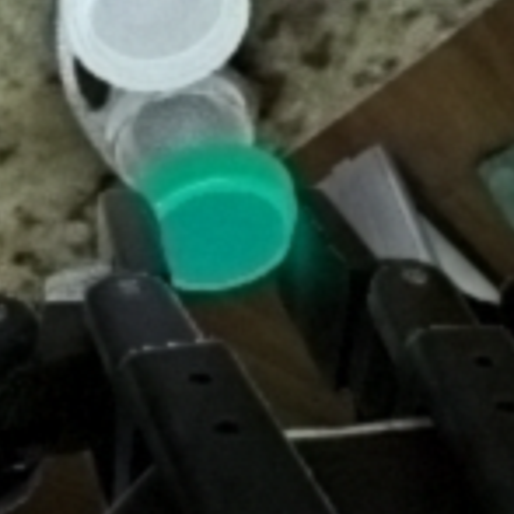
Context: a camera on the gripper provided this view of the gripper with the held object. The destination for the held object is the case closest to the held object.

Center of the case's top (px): (182, 145)
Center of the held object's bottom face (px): (210, 204)
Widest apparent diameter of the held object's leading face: 169 px
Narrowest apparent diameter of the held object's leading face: 116 px
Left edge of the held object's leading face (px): (128, 224)
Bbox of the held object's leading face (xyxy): [126, 141, 292, 260]
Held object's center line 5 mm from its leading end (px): (214, 224)
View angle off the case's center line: 45°
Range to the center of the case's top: 17.7 cm
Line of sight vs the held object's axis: 47°
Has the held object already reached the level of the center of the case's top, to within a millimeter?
No
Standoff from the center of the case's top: 11.8 mm
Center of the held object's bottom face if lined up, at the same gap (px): (194, 191)
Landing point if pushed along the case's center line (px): (198, 160)
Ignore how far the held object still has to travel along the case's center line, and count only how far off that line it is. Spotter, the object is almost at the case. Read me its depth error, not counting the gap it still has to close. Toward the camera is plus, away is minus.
-4.8 mm
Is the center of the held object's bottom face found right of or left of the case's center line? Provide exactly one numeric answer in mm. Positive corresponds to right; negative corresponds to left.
2.3
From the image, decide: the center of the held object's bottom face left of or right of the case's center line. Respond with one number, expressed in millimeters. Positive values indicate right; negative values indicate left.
2.3
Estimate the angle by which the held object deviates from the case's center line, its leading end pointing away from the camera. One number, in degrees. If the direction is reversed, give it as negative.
2
